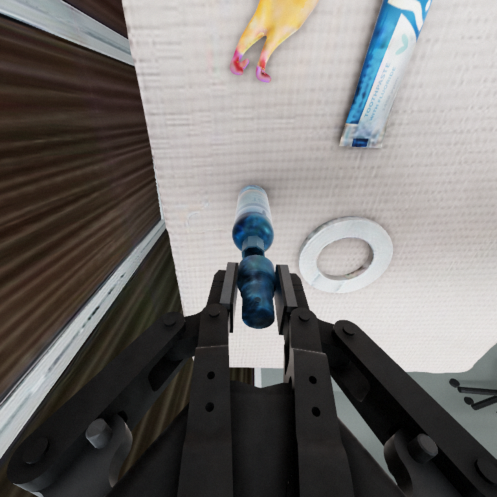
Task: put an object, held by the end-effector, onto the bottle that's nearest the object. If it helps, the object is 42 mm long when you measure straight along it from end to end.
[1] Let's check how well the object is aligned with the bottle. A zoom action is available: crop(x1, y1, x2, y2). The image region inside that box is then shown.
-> crop(210, 220, 340, 350)
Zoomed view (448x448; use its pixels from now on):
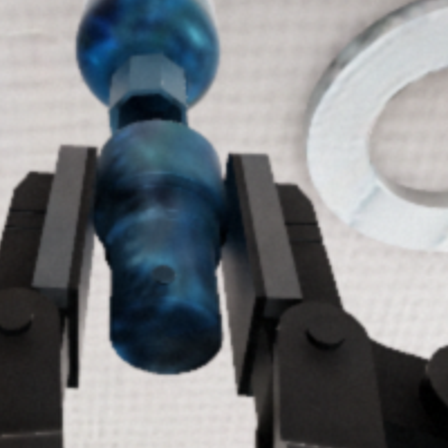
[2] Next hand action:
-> Shift the object 2.2 mm to the left and 5.2 mm further from the camera. Then guide it straight on.
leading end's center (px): (159,168)
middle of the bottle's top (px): (148,123)
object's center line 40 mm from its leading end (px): (159,330)
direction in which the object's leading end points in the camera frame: [0.03, -0.54, 0.84]
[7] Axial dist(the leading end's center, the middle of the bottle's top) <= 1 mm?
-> no
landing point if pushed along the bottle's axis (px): (158,104)
